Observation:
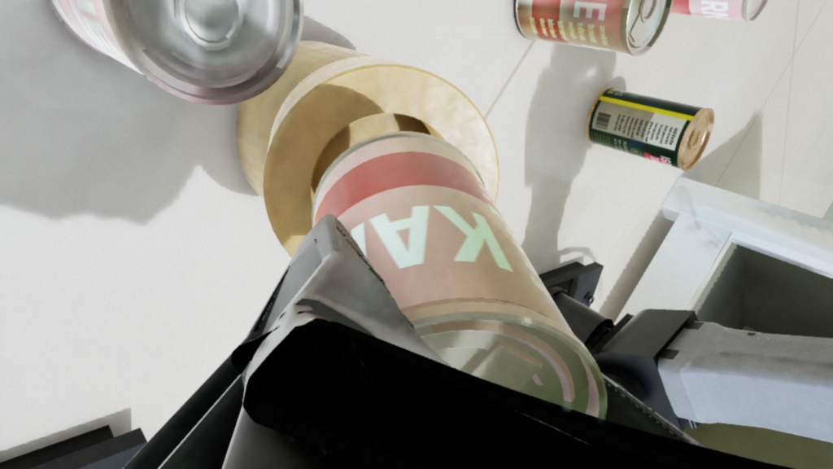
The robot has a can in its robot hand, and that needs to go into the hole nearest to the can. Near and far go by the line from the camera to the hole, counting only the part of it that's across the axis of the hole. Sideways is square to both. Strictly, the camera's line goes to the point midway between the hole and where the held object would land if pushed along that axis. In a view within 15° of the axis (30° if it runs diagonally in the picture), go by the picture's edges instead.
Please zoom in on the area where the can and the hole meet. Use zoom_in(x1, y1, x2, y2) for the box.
zoom_in(140, 0, 510, 370)
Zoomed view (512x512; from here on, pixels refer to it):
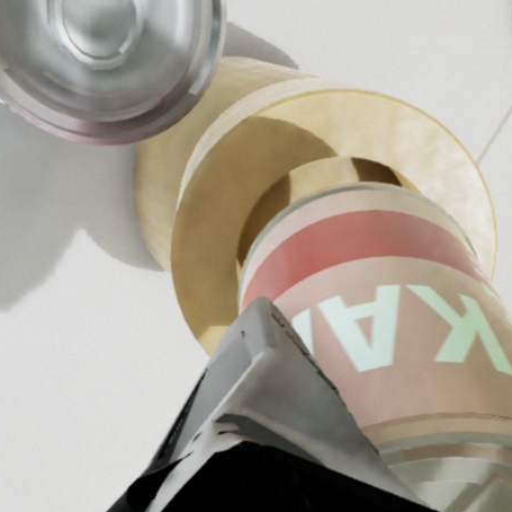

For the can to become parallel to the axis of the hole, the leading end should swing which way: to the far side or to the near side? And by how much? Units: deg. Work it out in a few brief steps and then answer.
Leading end at (361, 298)
50 mm back along its center line: (394, 444)
If it were straight, that would be at (426, 409)
The difference has a component of 15.9 px to the far side
At about 5.3 px/mm, that's 15.9 / 5.3 = 3.0 mm
Its back end leans asin(3.0 / 50) = 3° that way, so its leading end points to the near side
Final answer: Far side, 3 degrees

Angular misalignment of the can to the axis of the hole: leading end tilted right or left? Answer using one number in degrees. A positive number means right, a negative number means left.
8

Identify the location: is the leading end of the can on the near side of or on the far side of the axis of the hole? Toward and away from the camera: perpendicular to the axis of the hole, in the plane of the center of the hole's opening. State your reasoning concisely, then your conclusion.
Leading end at (361, 298), hole at (342, 263)
Gap along the axis ≈ 32.7 mm
Pushed straight in, it lands at (336, 256)
Its miss has a component of 8.9 px to the near side
Scale that way ≈ 3.58 px/mm
Offset = 8.9 / 3.58 = 2.5 mm
Final answer: Near side

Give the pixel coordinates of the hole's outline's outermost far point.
(389, 342)

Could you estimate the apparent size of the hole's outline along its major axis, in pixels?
209 px

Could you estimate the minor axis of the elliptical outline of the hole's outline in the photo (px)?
197 px

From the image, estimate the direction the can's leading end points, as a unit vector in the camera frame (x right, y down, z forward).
[-0.13, -0.49, 0.86]

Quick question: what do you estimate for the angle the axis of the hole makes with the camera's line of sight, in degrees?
20 degrees

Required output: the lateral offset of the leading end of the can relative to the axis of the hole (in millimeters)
2.6 mm
